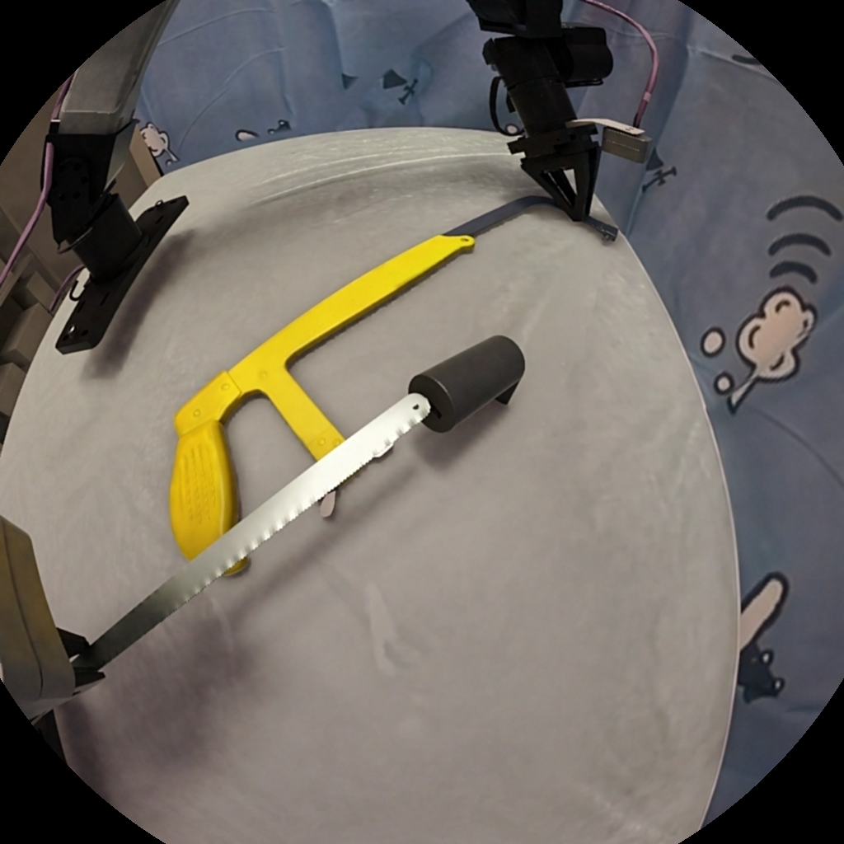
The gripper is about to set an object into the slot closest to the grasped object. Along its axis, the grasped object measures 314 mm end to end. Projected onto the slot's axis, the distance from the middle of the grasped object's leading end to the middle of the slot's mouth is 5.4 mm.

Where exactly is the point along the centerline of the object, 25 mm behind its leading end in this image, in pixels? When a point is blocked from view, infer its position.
(378, 435)
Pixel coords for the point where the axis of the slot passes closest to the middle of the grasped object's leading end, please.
(421, 410)
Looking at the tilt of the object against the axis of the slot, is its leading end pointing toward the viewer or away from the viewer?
Toward
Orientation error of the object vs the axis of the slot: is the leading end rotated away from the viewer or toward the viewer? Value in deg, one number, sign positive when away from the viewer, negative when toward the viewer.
-14
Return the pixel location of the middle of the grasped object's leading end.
(426, 398)
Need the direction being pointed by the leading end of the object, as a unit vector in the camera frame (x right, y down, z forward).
[0.75, -0.58, 0.33]
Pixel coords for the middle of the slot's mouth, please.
(430, 404)
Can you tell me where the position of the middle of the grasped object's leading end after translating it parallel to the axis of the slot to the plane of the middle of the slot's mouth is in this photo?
(435, 393)
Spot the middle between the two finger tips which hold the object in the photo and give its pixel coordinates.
(89, 661)
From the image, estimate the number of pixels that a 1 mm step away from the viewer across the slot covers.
1.4
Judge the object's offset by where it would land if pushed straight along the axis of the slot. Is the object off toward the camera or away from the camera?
toward the camera
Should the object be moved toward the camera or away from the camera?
away from the camera
